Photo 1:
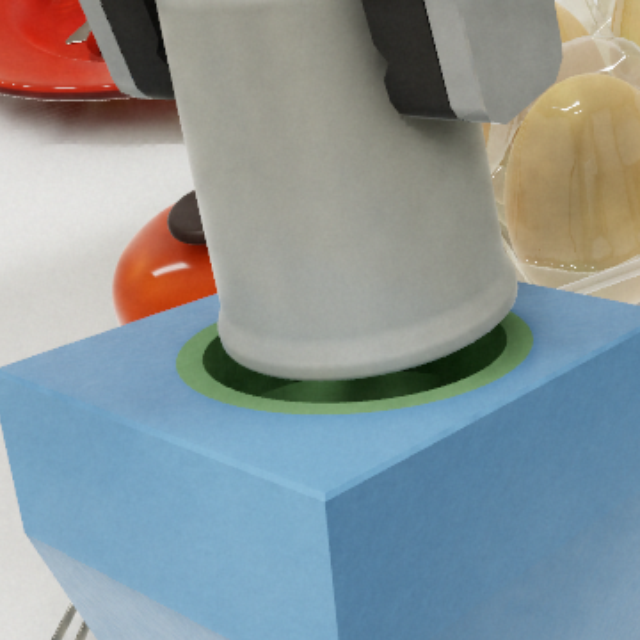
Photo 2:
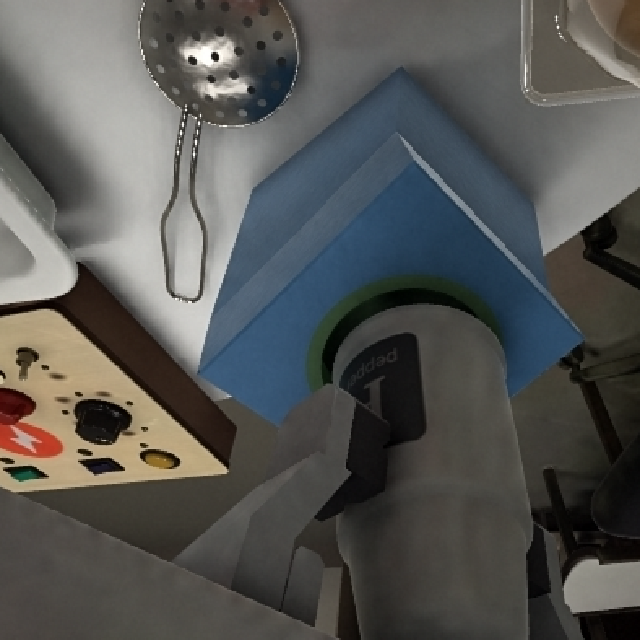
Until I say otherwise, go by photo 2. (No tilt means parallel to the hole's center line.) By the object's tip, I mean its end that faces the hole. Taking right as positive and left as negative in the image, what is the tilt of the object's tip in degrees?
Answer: 7.7°
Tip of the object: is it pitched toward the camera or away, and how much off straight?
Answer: Toward, 4.0°
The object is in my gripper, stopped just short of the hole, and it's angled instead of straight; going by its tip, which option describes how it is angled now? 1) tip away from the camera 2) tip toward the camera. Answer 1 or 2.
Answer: 2
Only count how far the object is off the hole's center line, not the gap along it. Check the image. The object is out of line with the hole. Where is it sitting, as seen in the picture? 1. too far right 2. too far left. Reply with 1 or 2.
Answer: 1
